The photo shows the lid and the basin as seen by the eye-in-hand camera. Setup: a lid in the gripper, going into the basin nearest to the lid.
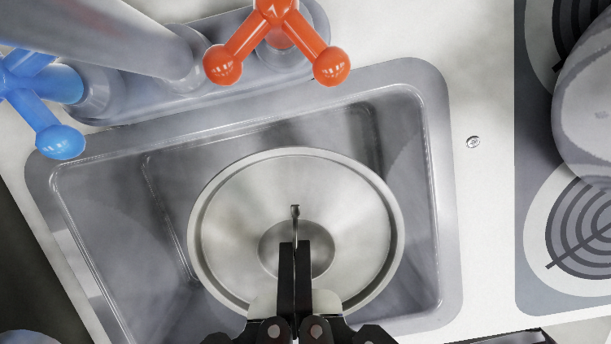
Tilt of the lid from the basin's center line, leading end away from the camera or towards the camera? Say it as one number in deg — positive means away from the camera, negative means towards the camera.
-6
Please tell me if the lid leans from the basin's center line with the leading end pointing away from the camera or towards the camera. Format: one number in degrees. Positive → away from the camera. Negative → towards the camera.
-6
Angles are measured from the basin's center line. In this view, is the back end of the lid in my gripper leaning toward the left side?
No
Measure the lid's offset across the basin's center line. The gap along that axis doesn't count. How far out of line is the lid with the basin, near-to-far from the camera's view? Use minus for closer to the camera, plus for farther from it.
-14.8 mm
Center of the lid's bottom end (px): [296, 241]
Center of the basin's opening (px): [258, 246]
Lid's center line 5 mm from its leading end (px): [296, 247]
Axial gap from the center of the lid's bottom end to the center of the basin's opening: 11.0 mm
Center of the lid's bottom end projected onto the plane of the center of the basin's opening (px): [296, 232]
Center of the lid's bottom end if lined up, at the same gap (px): [255, 257]
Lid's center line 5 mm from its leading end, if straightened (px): [296, 246]
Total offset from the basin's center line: 27.2 mm
